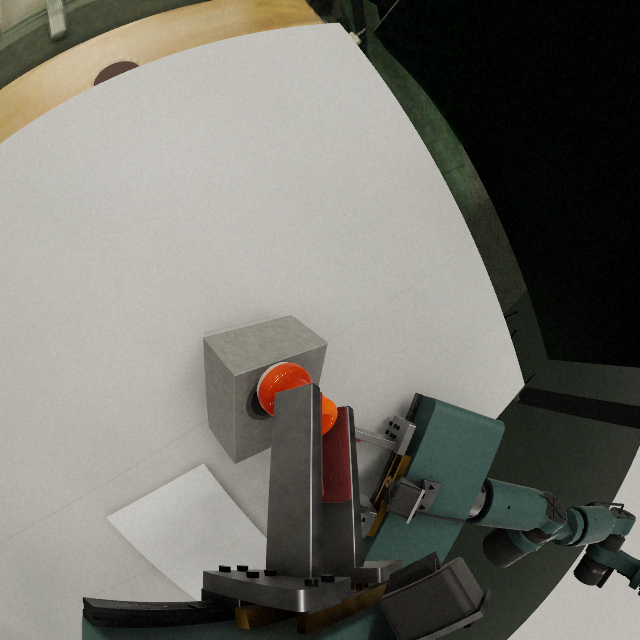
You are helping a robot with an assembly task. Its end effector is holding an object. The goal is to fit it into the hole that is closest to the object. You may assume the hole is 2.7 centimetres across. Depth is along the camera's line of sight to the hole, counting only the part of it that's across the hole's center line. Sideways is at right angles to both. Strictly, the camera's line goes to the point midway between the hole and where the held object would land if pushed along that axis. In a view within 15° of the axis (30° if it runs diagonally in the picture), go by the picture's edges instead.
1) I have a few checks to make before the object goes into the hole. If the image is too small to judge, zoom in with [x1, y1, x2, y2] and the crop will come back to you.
[200, 290, 360, 450]
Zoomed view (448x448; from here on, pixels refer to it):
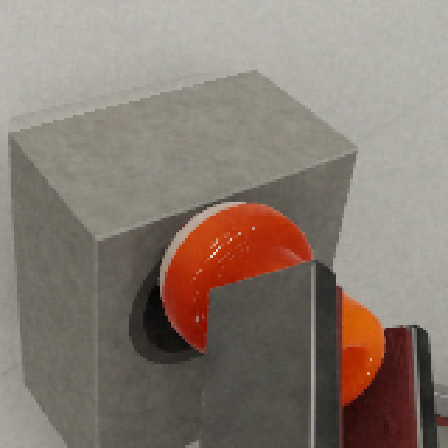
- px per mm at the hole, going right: 5.5
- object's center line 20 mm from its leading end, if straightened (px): [288, 333]
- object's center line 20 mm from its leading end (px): [283, 318]
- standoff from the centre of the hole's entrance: 3.6 mm

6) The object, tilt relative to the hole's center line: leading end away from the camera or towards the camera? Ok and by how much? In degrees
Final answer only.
11 degrees away
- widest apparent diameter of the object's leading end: 130 px
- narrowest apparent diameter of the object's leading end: 95 px

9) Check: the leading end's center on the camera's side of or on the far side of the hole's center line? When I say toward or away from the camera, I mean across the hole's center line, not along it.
camera's side

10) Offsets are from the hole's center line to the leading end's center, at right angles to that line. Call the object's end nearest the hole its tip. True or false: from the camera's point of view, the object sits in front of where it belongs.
True
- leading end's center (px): [214, 259]
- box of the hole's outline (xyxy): [142, 231, 267, 352]
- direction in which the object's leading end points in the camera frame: [-0.62, -0.31, 0.72]
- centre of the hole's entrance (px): [207, 293]
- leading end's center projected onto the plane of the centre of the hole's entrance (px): [201, 247]
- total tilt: 11 degrees
